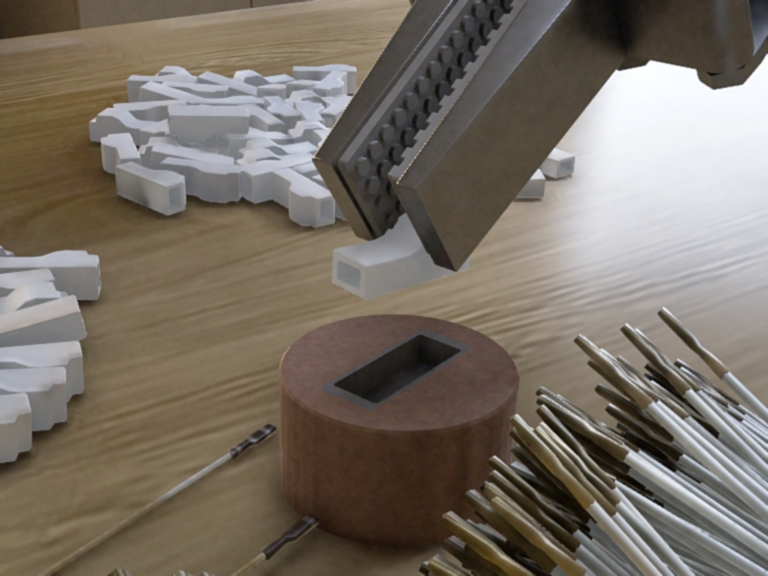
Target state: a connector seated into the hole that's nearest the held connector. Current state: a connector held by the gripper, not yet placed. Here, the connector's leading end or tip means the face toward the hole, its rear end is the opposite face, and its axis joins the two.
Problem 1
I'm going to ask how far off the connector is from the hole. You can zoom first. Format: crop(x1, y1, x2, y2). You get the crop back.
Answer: crop(230, 160, 540, 470)
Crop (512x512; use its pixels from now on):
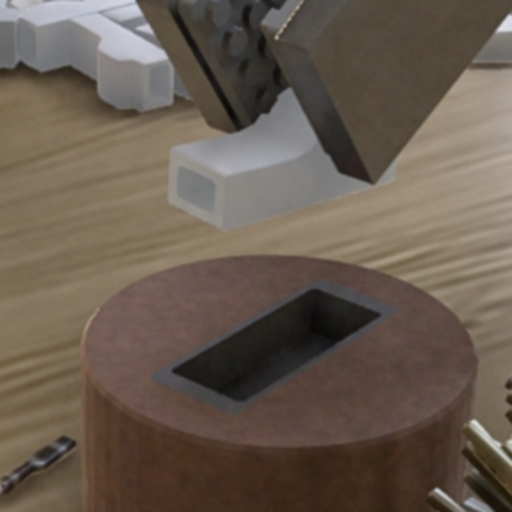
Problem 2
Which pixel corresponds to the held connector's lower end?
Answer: (283, 192)
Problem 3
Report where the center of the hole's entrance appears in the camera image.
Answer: (279, 341)
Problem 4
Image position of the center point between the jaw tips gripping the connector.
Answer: (273, 68)
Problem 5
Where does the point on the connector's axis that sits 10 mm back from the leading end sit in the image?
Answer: (290, 109)
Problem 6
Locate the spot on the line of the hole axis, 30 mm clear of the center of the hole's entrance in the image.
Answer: (289, 105)
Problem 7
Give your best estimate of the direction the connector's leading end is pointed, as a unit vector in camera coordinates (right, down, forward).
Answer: [-0.07, 0.92, 0.38]
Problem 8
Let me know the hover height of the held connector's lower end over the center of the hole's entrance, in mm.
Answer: 19.5
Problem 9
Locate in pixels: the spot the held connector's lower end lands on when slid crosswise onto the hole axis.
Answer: (285, 191)
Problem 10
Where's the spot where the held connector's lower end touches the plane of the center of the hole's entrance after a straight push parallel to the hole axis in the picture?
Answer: (277, 343)
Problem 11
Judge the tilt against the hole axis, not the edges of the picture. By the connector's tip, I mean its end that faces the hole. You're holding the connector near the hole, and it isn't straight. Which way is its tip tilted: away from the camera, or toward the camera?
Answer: toward
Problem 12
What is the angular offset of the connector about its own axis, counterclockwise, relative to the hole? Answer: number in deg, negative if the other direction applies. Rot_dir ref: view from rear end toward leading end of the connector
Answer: -9
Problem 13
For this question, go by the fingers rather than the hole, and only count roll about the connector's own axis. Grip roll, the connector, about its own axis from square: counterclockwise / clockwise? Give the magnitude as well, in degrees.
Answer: 8° clockwise
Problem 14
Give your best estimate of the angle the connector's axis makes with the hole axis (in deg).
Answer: 3
